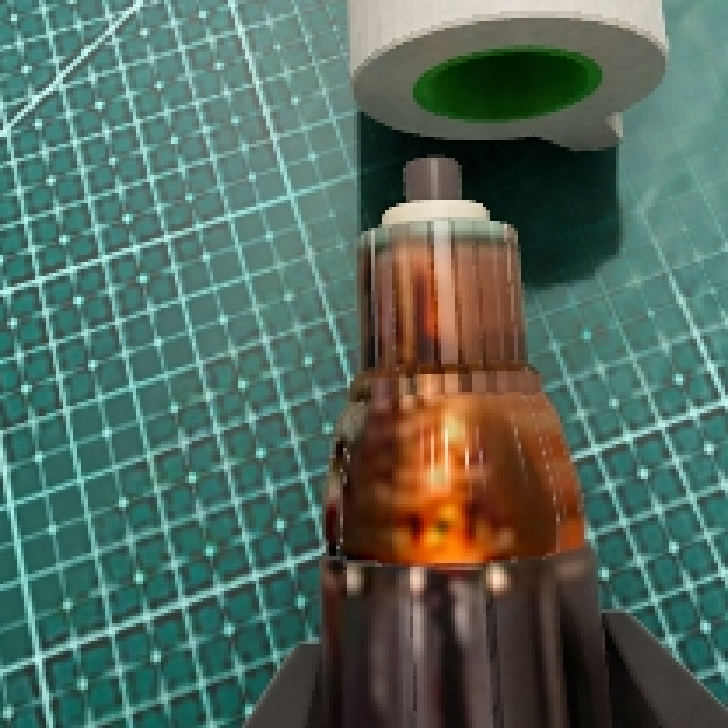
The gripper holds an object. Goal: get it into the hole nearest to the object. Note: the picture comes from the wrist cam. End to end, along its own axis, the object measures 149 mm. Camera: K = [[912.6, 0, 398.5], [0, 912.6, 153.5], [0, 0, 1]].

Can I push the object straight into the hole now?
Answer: No. Move the object 10 mm right and 1 mm farther from the camera. Then push it straight in.
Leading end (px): [431, 163]
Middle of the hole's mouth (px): [507, 88]
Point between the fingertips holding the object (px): [461, 673]
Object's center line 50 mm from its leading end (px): [458, 615]
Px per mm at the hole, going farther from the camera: 3.0
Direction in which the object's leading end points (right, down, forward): [-0.05, -0.96, 0.29]
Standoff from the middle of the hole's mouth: 10 mm
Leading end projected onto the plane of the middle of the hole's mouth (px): [427, 90]
